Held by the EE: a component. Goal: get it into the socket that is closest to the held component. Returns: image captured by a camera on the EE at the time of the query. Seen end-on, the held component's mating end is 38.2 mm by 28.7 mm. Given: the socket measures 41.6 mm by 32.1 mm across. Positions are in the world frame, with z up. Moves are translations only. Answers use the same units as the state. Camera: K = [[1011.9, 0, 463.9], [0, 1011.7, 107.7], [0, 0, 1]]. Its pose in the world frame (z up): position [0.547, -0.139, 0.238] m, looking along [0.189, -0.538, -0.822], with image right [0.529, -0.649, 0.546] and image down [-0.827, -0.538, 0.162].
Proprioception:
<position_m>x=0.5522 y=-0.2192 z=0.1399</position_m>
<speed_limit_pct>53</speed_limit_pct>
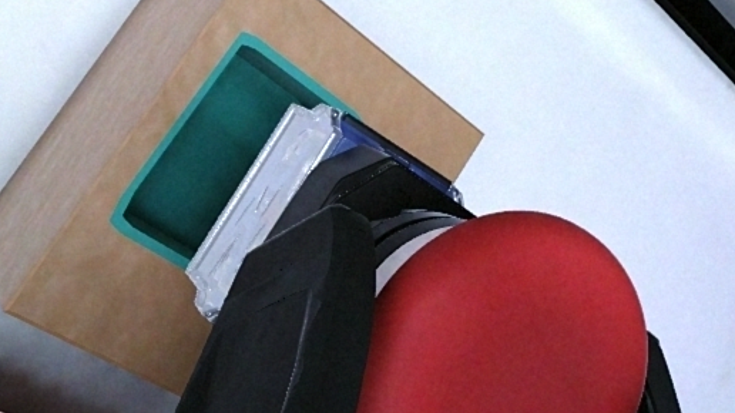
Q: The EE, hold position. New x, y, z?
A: x=0.5522 y=-0.2192 z=0.1399
